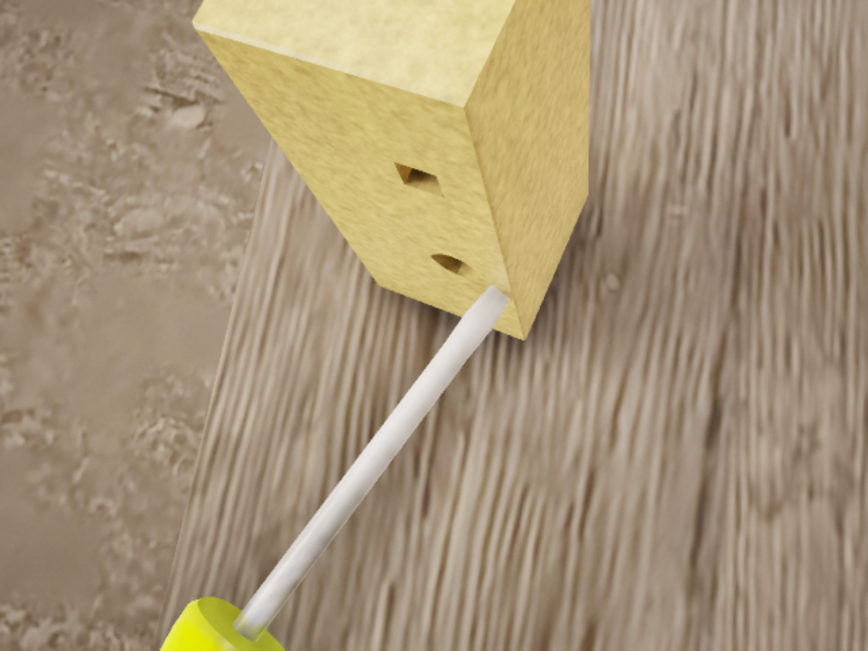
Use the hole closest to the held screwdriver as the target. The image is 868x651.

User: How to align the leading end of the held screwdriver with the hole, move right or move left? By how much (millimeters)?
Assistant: Left, 9.7 mm

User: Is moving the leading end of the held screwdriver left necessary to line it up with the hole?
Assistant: Yes
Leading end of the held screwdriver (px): (500,292)
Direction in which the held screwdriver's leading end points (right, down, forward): [0.60, -0.78, 0.17]

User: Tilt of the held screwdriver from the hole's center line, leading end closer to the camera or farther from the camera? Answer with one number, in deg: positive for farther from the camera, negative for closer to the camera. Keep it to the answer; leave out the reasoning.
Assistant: -1
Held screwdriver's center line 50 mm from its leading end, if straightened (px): (389,541)
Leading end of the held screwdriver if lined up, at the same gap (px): (454,268)
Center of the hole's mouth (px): (455,266)

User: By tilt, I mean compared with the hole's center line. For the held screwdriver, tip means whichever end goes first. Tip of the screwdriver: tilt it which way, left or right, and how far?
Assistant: 13° to the left

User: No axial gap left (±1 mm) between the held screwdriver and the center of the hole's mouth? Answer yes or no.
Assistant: Yes
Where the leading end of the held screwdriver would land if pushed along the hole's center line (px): (501,289)

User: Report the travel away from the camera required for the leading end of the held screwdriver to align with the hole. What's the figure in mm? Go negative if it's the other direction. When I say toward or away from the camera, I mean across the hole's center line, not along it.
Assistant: -1.8

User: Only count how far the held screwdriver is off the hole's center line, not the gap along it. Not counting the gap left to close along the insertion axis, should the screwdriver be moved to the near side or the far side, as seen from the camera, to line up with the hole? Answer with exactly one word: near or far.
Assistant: near
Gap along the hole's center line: 0.5 mm
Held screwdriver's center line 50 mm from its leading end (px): (337,509)
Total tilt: 13°
